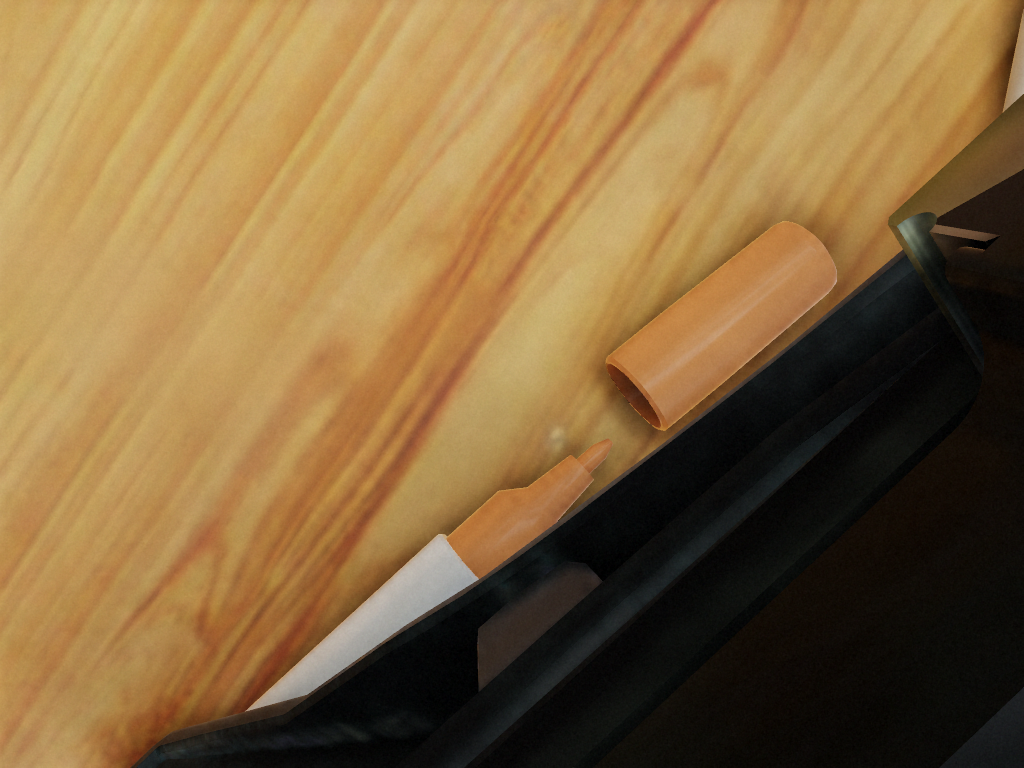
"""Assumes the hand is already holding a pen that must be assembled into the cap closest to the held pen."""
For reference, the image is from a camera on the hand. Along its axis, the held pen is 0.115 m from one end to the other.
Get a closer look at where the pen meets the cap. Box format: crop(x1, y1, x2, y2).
crop(390, 280, 720, 610)
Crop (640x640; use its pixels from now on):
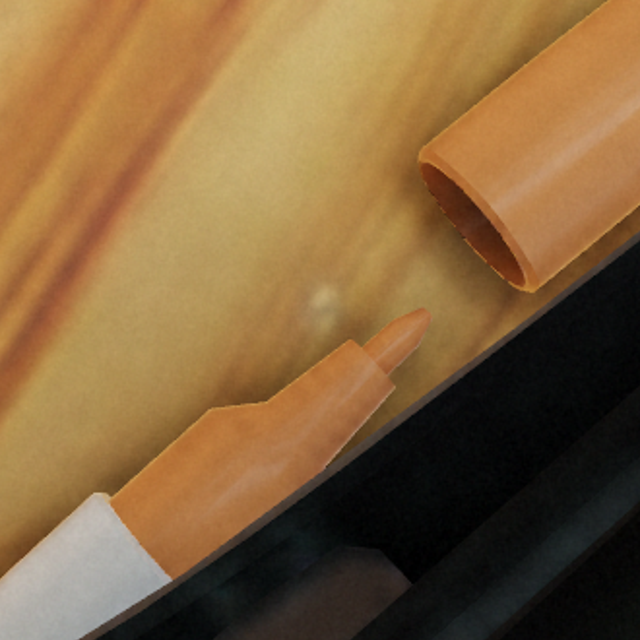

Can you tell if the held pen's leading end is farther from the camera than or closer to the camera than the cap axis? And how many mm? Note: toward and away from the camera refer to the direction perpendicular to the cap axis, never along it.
2 mm closer

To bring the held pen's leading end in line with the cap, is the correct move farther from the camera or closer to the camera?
farther

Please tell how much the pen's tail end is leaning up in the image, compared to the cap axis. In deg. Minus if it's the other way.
-3

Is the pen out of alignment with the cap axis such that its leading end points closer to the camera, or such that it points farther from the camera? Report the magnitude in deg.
3 degrees closer

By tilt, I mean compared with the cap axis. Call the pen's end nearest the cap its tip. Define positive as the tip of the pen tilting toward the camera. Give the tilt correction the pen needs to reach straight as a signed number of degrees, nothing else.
-3
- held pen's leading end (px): (427, 312)
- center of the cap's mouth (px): (472, 224)
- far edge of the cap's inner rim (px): (461, 234)
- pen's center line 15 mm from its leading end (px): (262, 465)
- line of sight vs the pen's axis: 84 degrees
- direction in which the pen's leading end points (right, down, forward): [0.74, -0.67, 0.07]
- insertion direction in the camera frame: [0.78, -0.62, 0.11]
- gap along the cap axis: 6 mm
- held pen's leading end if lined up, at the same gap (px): (399, 284)
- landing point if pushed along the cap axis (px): (502, 251)
